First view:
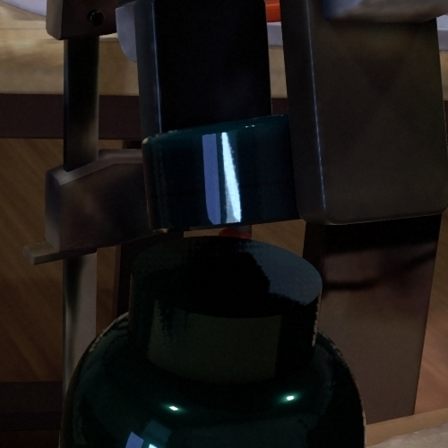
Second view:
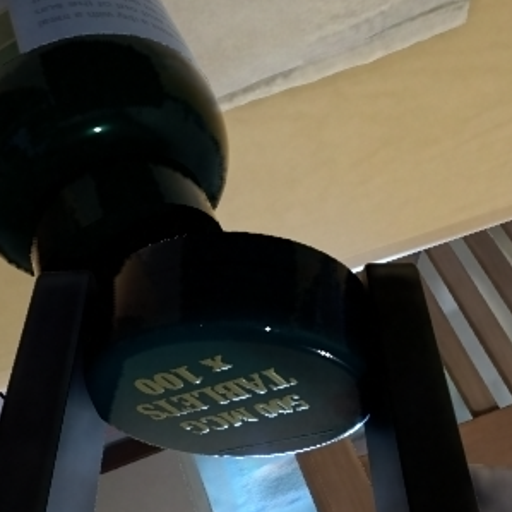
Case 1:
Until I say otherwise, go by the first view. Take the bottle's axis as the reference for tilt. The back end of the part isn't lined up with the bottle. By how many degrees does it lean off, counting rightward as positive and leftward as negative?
-12°
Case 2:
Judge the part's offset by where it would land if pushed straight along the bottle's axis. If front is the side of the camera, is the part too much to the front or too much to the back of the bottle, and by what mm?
Too much to the front, 8 mm.
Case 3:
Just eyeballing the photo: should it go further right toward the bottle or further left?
It should go further left.
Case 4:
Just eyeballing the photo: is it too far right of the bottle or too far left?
It's too far right.
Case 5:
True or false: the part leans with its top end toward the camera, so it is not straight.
False
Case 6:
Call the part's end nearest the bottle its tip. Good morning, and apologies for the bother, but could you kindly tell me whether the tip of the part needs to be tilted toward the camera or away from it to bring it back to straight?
Away
